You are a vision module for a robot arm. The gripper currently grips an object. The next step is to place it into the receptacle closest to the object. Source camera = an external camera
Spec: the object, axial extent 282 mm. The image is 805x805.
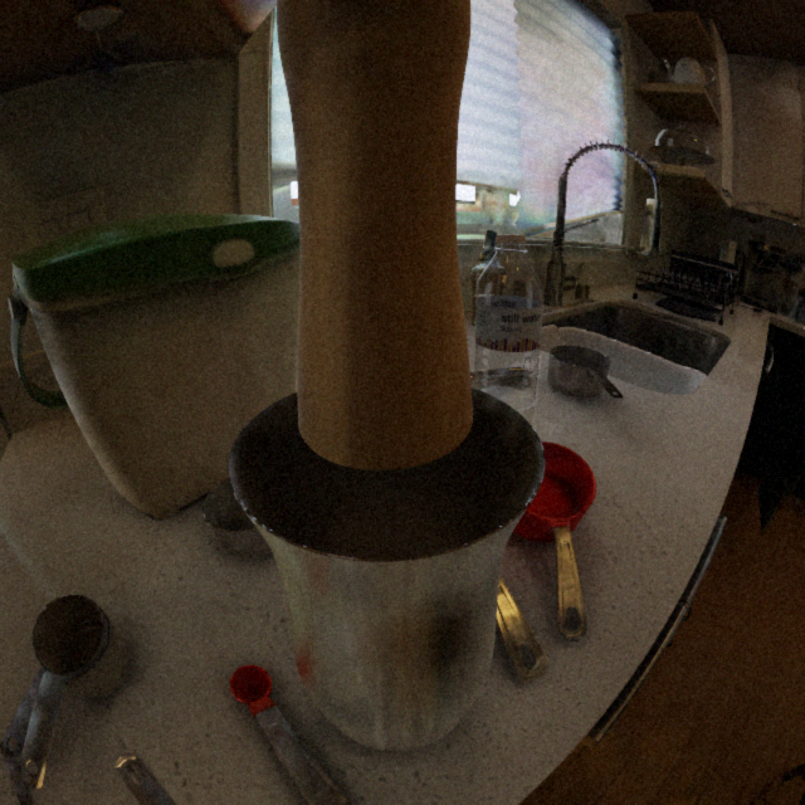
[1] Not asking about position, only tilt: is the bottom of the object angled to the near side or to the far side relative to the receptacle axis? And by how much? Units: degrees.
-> far side, 2°

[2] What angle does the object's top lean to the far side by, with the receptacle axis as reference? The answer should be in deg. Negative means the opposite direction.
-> -2

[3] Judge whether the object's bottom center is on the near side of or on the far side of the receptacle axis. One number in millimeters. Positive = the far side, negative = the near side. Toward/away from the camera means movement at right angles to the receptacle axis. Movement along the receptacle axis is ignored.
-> 0

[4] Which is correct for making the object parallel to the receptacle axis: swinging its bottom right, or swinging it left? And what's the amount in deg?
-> left, 1°

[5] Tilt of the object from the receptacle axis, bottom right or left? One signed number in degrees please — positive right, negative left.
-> 1
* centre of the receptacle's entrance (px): [386, 440]
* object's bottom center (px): [385, 420]
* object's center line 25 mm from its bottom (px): [381, 322]
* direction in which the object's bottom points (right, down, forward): [0.02, 0.87, 0.49]
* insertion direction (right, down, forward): [0.00, 0.89, 0.46]
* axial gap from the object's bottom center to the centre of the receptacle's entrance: 6 mm
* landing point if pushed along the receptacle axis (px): [386, 439]
